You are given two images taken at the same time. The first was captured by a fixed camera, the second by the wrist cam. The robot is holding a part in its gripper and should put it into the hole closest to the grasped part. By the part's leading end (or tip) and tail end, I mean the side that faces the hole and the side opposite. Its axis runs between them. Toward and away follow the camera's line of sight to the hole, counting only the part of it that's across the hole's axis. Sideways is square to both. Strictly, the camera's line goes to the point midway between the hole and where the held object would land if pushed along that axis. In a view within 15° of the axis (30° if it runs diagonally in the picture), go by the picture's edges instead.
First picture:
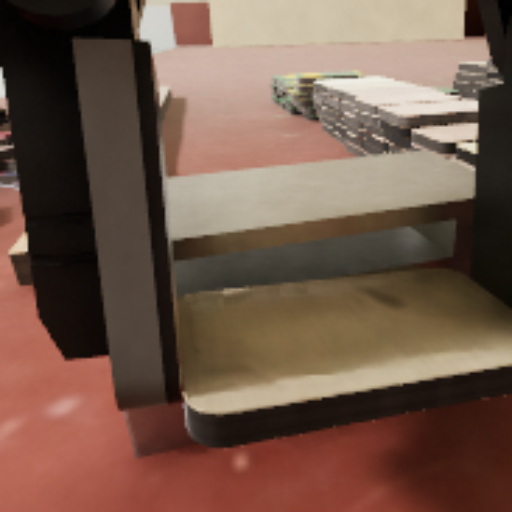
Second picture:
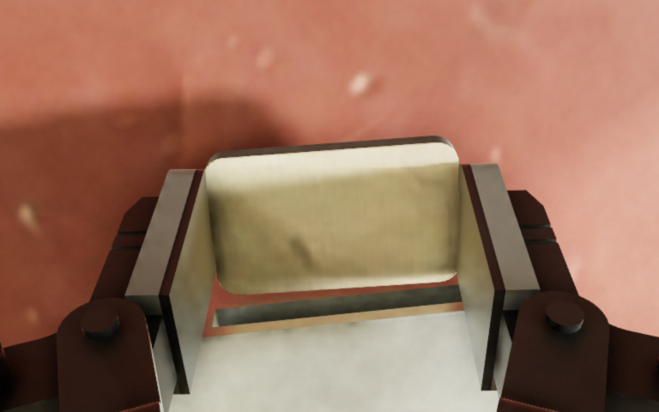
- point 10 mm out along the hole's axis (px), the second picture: [337, 258]
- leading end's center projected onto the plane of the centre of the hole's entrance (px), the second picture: [340, 293]
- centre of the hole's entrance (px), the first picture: [319, 260]
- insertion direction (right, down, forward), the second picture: [0.08, 0.93, 0.36]
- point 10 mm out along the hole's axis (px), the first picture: [340, 286]

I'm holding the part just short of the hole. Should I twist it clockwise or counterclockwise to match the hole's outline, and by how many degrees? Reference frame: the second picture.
Counterclockwise, 4 degrees.

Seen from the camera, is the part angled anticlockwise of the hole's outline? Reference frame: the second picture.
No
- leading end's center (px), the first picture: [323, 292]

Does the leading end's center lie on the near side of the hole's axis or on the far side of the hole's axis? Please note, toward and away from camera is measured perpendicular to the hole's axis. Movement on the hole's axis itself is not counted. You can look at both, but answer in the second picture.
far side
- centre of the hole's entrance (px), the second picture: [341, 305]
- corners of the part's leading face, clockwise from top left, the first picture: [176, 293], [448, 266], [444, 291], [179, 322]
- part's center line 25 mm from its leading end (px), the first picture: [387, 381]
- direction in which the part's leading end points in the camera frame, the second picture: [0.08, 0.93, 0.37]

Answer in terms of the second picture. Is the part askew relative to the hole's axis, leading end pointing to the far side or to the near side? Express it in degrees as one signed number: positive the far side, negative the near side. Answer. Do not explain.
0
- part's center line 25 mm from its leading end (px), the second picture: [329, 165]
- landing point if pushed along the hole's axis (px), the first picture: [318, 286]
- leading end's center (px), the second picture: [339, 283]
